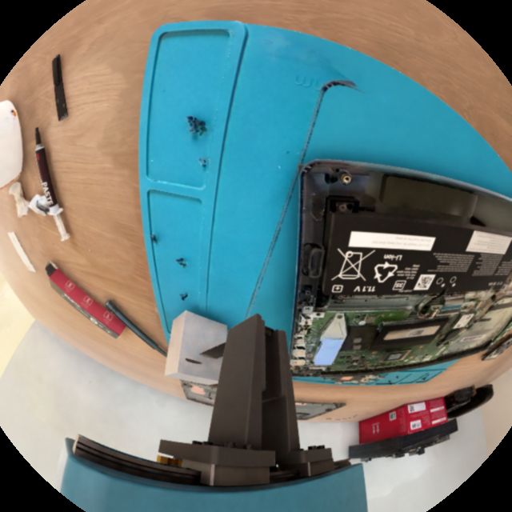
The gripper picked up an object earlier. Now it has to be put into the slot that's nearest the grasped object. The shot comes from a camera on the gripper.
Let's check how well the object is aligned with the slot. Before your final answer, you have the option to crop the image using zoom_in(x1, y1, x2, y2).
zoom_in(160, 310, 260, 410)
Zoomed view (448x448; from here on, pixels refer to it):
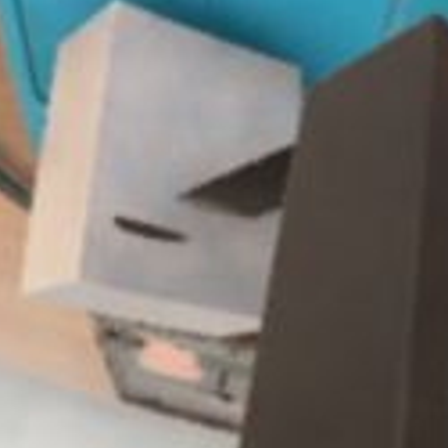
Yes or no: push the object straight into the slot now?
No. Swing the object's tail end 5.5° to the near side, pivoting on its leading end. Move the object 1.9 mm to the far side. Then push it straight in.
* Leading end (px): [210, 210]
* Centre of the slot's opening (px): [151, 231]
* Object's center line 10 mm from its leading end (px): [247, 196]
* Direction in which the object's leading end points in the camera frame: [-0.72, 0.54, 0.44]
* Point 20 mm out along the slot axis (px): [205, 213]
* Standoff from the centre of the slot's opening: 25.1 mm
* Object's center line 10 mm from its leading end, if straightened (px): [243, 198]
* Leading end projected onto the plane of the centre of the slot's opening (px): [143, 234]
